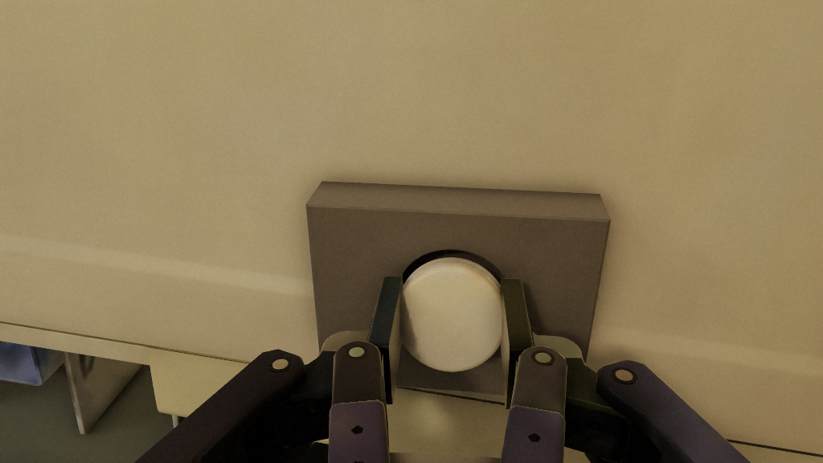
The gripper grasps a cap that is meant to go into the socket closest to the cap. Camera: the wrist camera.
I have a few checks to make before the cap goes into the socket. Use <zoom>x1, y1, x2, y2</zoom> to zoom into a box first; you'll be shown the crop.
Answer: <zoom>340, 190, 540, 390</zoom>
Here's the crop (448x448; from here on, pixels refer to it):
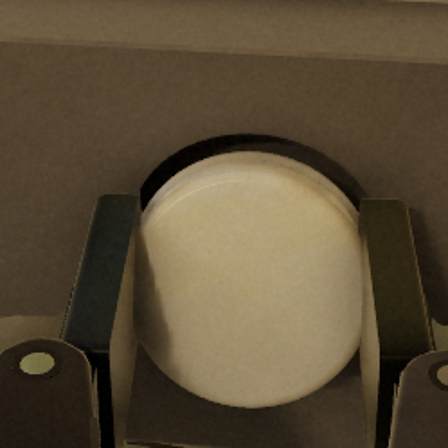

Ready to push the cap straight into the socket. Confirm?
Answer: No. Swing the cap's tail end 26 degrees away from the camera, pivoting on its leading end. Then slide it straight in.

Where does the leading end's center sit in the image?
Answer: (251, 267)

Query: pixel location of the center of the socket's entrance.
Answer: (254, 240)

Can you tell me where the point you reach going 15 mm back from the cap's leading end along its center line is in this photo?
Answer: (249, 283)

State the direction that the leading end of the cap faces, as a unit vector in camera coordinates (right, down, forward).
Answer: [0.09, -0.02, 1.00]

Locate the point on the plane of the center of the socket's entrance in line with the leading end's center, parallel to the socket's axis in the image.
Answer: (254, 238)

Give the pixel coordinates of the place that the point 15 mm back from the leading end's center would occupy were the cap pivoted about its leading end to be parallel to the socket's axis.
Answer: (245, 326)
